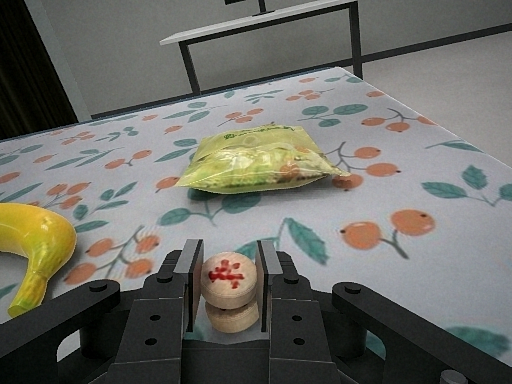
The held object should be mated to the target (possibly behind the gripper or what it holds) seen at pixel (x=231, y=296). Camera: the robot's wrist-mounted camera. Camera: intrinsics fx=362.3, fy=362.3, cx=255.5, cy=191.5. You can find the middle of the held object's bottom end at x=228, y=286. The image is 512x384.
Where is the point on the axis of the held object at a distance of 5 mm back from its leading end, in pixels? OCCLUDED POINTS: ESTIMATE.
x=228, y=278
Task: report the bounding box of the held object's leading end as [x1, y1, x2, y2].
[199, 265, 257, 310]
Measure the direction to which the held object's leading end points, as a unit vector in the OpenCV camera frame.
[-0.06, 0.81, 0.58]
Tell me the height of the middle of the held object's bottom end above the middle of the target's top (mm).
6 mm
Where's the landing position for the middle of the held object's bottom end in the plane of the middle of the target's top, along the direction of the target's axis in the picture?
x=232, y=297
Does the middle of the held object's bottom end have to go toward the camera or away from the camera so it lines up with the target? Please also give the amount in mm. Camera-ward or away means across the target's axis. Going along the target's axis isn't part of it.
0 mm
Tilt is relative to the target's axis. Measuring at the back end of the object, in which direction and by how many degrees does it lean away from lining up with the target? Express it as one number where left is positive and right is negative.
-12.2°
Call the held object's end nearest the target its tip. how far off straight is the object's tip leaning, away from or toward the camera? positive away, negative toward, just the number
+11.3°
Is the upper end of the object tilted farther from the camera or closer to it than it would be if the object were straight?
closer
